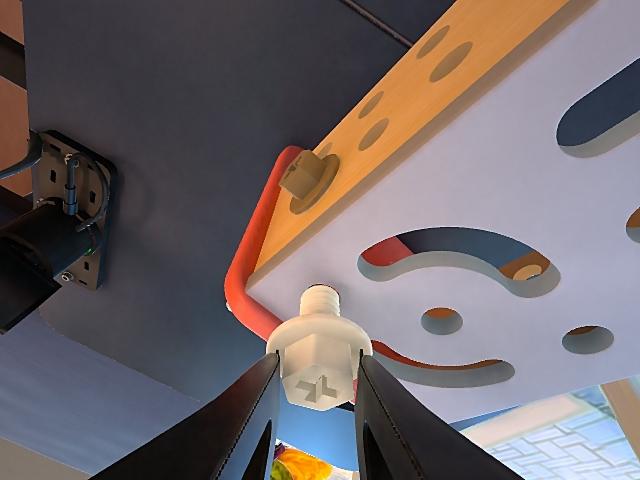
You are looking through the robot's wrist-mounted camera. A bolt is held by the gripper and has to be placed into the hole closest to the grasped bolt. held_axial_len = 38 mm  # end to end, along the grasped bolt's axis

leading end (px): (321, 295)
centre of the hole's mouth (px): (322, 298)
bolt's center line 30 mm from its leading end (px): (320, 363)
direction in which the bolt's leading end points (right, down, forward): [0.01, -0.54, 0.84]
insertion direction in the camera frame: [0.20, -0.57, 0.80]
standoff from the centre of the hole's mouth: 5.5 mm
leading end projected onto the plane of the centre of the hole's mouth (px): (323, 285)

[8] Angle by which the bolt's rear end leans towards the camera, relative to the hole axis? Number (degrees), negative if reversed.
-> 4.8

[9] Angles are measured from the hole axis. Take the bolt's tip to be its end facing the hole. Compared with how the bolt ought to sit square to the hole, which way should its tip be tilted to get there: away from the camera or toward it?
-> Toward it

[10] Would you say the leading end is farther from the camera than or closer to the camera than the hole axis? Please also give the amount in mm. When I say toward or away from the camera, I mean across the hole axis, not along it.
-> closer, 7.0 mm

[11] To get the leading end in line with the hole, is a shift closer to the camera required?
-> no

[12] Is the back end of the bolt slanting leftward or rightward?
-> It slants rightward.

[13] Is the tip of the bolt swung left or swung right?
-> It's swung left.
